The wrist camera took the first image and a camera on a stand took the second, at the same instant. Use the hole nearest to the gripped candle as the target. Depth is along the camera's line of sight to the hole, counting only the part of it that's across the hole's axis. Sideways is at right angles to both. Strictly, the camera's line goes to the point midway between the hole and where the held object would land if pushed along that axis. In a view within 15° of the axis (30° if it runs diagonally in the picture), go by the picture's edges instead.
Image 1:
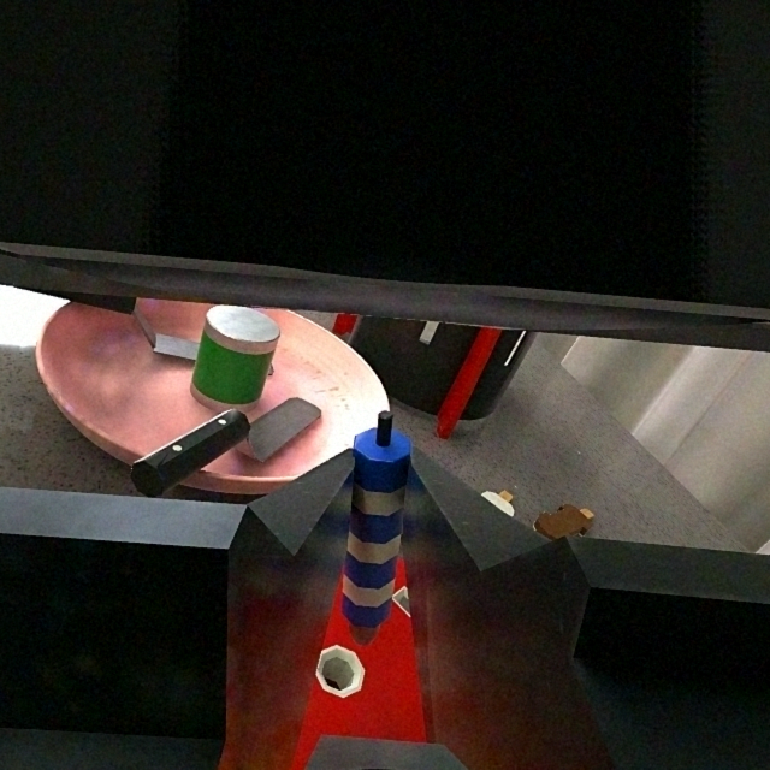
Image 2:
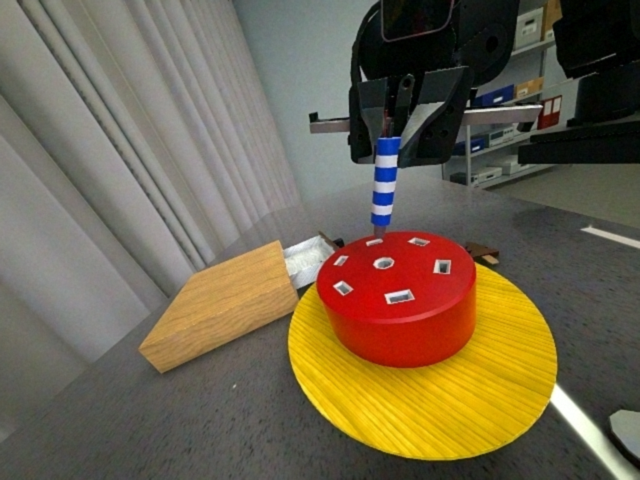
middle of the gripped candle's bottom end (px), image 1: (363, 636)
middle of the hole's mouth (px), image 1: (339, 670)
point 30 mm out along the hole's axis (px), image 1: (377, 603)
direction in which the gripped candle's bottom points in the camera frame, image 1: [-0.09, 0.87, 0.48]
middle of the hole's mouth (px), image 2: (383, 262)
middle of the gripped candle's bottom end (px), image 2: (378, 237)
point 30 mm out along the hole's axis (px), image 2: (375, 225)
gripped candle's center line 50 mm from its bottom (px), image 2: (387, 160)
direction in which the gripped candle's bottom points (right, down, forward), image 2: [0.06, 0.86, 0.50]
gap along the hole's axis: 2.0 cm
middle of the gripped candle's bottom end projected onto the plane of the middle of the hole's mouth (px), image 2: (384, 260)
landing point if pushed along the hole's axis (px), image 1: (338, 679)
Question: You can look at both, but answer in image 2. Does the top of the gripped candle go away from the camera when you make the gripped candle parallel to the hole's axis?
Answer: yes
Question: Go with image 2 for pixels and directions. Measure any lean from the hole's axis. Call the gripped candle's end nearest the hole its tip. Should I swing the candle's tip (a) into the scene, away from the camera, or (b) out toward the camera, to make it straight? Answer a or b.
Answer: b
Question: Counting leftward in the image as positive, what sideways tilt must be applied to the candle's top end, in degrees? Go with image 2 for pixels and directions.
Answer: 15°
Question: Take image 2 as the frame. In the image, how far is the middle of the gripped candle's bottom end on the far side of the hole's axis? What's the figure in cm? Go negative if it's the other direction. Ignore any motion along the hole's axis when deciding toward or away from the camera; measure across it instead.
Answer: 0.3
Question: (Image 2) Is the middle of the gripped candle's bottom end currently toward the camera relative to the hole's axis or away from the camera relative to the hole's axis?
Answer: away
